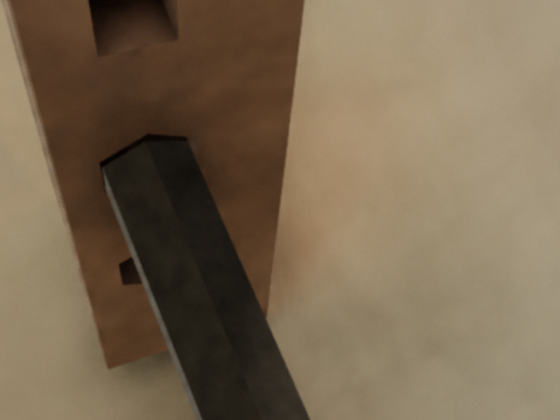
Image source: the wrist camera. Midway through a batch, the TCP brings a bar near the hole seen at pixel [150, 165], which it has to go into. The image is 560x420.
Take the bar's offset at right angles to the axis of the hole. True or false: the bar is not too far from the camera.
True
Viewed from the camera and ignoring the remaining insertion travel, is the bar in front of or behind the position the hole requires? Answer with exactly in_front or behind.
in_front
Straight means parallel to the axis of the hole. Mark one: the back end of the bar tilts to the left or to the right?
right
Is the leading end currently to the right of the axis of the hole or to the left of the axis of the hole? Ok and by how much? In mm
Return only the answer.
0 mm
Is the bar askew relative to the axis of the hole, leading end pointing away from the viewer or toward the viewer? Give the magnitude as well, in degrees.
Toward, 7°
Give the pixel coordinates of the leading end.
(146,165)
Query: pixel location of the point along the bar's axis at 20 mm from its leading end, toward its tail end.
(219,340)
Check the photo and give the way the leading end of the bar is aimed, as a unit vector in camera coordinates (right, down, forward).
[-0.43, -0.84, 0.34]
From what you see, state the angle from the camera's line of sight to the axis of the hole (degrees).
57°
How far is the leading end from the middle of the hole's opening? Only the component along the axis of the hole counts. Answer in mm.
6 mm
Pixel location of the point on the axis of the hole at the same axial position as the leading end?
(165,207)
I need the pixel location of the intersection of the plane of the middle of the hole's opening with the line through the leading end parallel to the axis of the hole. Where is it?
(130,121)
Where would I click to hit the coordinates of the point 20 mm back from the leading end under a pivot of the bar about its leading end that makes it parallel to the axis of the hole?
(207,336)
